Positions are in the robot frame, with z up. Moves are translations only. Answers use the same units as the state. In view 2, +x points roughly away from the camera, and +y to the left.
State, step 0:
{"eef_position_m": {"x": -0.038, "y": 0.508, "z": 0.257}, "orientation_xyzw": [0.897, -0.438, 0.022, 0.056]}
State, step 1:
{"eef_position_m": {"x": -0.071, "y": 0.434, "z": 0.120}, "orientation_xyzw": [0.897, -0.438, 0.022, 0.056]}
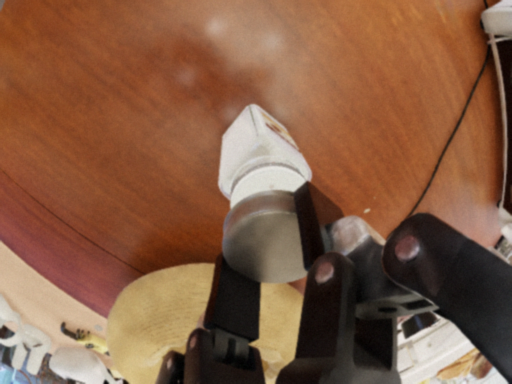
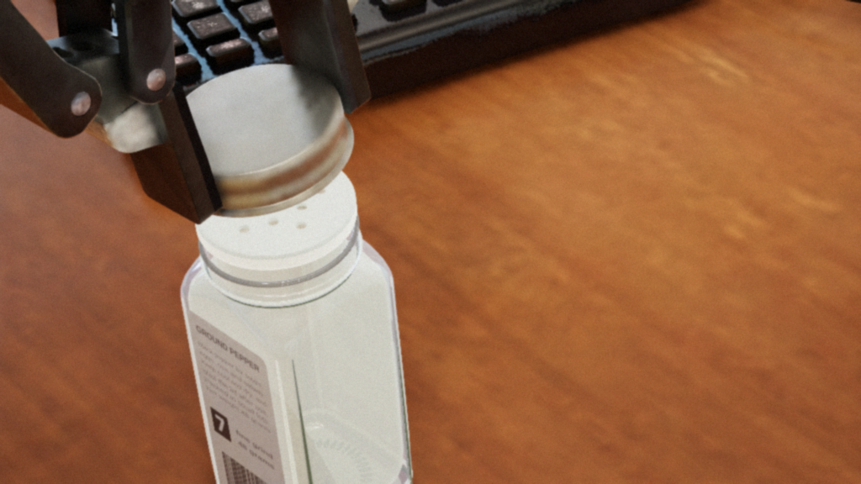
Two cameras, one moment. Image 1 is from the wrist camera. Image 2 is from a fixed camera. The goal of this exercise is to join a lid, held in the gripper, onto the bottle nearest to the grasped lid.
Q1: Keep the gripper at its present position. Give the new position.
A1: {"x": -0.071, "y": 0.434, "z": 0.120}
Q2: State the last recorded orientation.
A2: [0.897, -0.438, 0.022, 0.056]
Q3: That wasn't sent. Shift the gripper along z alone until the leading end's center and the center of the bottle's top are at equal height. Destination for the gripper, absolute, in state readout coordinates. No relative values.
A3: {"x": -0.071, "y": 0.434, "z": 0.105}
